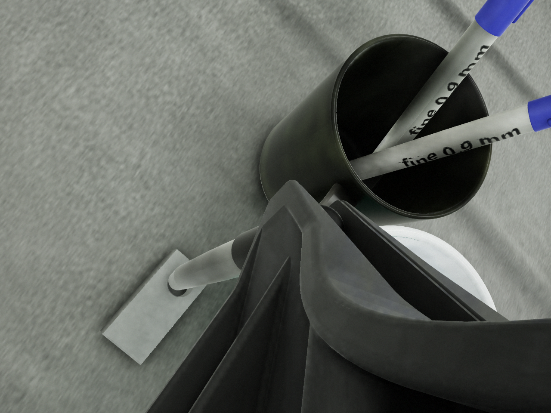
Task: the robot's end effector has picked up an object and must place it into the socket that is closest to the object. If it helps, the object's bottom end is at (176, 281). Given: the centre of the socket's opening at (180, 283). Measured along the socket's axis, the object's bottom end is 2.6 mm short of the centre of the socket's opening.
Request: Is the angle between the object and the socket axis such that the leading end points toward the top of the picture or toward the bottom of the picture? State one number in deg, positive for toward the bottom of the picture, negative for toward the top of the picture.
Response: 6
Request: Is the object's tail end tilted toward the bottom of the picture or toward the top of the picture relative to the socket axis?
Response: Up
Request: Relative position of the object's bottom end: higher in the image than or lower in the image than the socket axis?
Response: Higher
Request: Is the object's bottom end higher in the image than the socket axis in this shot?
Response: Yes
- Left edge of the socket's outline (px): (167, 283)
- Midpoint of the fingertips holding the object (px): (306, 199)
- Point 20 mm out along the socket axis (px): (188, 283)
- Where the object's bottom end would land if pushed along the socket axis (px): (176, 281)
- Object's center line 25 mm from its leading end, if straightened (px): (186, 280)
